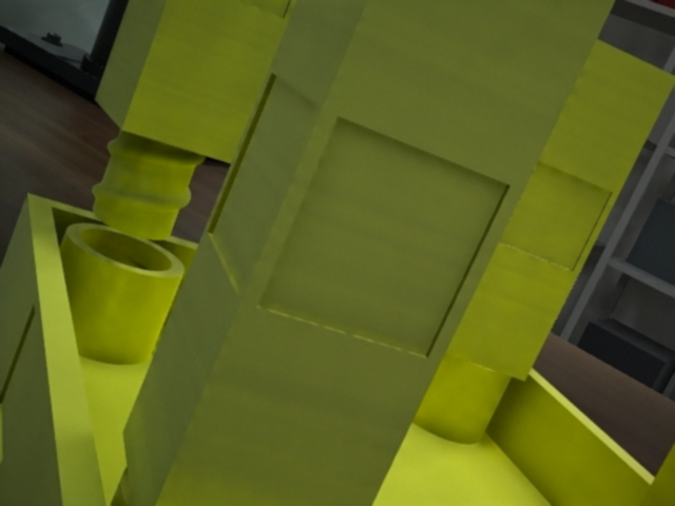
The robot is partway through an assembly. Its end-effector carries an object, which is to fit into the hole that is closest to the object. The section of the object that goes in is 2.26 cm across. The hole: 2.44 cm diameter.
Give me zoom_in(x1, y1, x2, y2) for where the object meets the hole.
zoom_in(0, 0, 410, 410)
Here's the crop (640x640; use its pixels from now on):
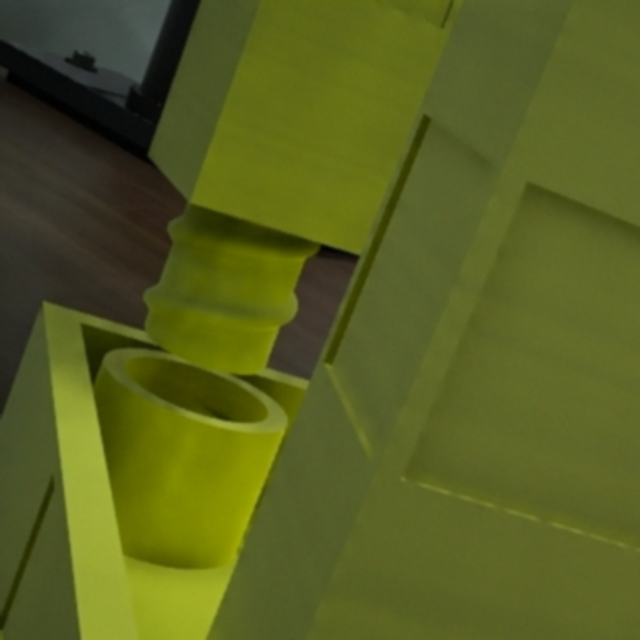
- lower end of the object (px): (204, 349)
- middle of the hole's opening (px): (197, 389)
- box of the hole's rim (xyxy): [124, 357, 268, 423]
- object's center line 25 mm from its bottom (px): (256, 207)
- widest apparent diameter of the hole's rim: 152 px
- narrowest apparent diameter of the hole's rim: 44 px
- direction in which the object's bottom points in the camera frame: [-0.38, 0.90, 0.21]
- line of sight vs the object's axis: 75°
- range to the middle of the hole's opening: 24.3 cm
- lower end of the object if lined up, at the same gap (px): (214, 347)
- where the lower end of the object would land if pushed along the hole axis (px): (188, 392)
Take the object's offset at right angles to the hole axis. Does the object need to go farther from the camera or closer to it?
Farther from the camera, by 3.4 mm.
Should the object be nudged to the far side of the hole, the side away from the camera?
Yes
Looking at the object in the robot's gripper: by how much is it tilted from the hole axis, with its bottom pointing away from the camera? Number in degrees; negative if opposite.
0
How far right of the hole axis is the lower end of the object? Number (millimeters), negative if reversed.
-1.3
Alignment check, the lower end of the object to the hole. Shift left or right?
right
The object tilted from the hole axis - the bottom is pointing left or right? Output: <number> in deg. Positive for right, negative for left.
1
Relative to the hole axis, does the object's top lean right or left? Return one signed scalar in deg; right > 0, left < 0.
-1
